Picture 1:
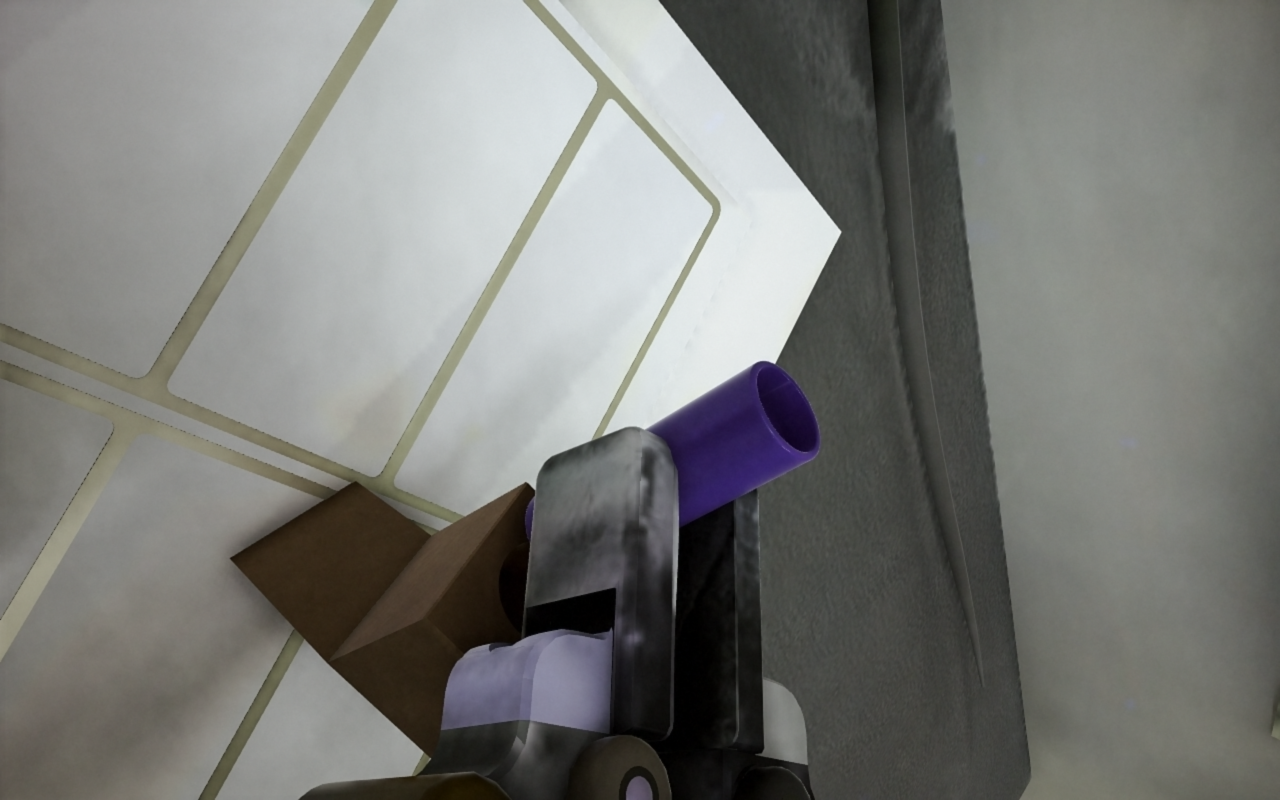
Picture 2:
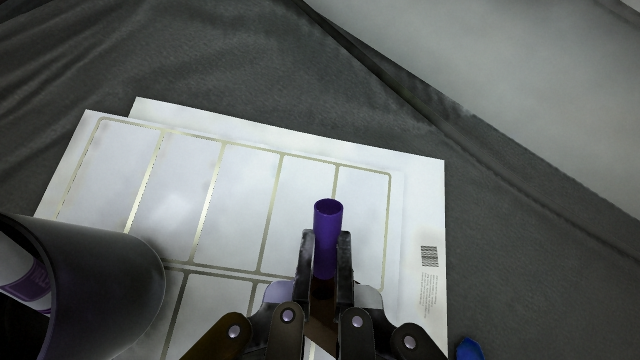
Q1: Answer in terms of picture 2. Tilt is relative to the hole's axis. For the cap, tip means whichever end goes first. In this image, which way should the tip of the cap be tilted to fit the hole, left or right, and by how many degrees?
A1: Right, 4 degrees
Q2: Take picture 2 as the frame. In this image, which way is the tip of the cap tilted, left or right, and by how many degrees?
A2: Left, 4 degrees
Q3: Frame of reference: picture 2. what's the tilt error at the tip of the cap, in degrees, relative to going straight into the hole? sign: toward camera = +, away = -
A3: +6°
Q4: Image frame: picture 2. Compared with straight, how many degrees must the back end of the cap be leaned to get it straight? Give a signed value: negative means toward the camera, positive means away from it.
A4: -6°
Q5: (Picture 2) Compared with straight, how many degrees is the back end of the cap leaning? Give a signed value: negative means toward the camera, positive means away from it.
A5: +6°
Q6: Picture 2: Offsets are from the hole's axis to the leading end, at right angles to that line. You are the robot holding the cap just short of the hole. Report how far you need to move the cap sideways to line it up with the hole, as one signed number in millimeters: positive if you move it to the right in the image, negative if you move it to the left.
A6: -0.9 mm
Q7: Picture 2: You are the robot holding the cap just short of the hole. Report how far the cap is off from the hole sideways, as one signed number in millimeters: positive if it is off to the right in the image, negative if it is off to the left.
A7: +0.9 mm
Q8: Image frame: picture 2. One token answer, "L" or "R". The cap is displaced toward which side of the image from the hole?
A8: R
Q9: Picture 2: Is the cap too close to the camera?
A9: No.
